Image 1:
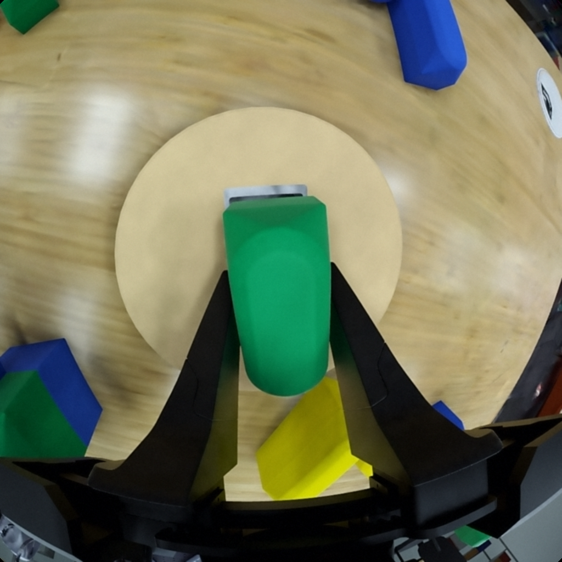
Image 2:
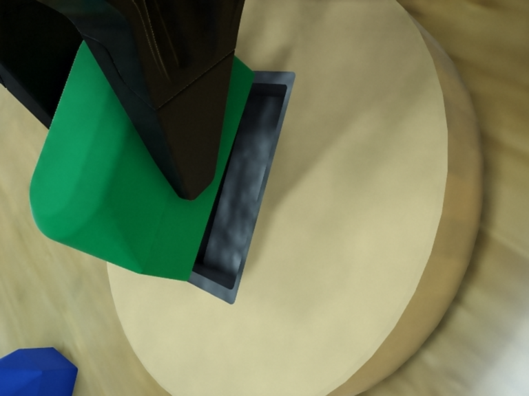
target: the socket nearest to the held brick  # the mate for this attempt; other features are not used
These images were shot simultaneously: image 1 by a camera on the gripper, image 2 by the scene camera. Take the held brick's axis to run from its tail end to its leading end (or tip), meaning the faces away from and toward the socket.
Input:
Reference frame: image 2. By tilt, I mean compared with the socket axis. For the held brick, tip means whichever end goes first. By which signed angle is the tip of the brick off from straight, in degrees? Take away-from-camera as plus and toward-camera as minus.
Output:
+9.7°
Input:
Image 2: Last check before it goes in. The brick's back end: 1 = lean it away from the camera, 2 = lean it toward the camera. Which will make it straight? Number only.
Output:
1
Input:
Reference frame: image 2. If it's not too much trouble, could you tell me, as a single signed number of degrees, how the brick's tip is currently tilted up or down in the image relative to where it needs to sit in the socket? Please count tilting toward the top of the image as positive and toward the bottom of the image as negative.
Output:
-6.7°
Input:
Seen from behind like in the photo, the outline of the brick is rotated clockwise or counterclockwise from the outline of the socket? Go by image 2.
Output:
counterclockwise
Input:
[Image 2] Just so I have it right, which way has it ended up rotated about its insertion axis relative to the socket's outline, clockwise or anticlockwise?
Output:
Anticlockwise
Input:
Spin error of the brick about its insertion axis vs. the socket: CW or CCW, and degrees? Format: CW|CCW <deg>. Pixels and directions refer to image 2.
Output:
CCW 2.1
